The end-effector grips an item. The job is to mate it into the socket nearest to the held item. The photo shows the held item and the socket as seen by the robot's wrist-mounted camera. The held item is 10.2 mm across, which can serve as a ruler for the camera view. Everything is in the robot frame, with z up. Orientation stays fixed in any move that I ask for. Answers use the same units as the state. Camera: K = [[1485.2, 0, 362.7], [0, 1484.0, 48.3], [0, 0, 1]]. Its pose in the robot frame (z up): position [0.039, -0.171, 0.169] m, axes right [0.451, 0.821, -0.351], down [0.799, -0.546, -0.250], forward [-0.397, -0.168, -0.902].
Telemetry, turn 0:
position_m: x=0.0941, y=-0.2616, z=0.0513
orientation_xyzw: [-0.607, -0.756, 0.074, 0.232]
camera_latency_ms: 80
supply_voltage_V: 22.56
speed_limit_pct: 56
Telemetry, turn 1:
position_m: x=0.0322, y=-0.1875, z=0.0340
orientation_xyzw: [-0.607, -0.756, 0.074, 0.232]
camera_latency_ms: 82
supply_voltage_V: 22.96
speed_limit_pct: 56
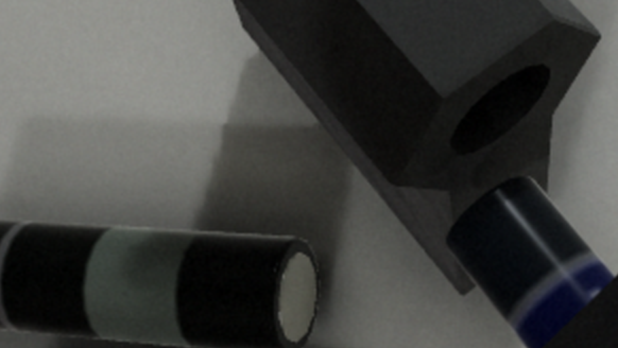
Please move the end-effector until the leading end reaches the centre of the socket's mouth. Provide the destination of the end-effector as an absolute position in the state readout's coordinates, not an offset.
x=0.0278, y=-0.1806, z=0.0406
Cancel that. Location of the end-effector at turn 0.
x=0.0941, y=-0.2616, z=0.0513
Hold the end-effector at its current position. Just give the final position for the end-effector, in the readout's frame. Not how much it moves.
x=0.0322, y=-0.1875, z=0.0340
